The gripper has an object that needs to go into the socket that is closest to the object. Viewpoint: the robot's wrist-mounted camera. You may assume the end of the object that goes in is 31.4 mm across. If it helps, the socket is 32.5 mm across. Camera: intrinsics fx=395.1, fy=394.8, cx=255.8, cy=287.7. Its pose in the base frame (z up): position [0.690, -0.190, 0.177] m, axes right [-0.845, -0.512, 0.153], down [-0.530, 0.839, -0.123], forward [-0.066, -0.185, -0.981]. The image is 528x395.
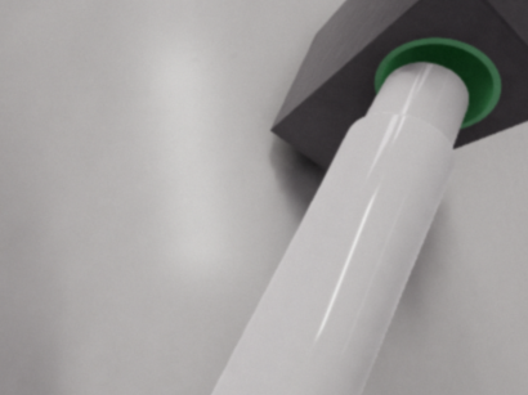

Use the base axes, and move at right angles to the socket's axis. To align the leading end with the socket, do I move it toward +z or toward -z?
-z

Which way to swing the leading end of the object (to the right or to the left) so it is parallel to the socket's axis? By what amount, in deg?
2.6° left

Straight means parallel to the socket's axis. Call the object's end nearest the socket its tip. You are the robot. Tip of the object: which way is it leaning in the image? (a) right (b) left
a

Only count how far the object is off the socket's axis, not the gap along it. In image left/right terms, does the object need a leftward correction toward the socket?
No

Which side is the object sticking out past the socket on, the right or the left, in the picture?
left

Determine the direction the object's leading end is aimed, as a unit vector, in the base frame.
[0.07, -1.00, -0.02]

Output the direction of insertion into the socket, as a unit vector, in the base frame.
[0.13, -0.99, 0.00]

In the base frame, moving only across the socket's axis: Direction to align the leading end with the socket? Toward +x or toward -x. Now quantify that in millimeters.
2 mm -x

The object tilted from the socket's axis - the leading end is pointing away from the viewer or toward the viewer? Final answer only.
away

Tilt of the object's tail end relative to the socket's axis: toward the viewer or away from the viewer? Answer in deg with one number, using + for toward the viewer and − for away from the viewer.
1.9

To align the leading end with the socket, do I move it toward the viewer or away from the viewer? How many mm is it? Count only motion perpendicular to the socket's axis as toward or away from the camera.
2 mm away

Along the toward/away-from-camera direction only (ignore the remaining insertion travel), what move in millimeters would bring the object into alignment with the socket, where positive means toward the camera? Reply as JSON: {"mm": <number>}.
{"mm": -2}

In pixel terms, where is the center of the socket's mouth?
x=433, y=90

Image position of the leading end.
x=424, y=96

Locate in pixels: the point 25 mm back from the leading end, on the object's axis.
x=392, y=164

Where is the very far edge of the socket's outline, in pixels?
x=419, y=125

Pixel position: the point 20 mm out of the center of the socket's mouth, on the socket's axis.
x=411, y=145

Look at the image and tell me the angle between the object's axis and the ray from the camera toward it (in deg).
47.1

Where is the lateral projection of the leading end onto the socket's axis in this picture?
x=428, y=102

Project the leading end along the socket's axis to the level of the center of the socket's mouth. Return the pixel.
x=429, y=84

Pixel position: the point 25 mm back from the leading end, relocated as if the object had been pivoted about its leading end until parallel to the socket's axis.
x=396, y=167
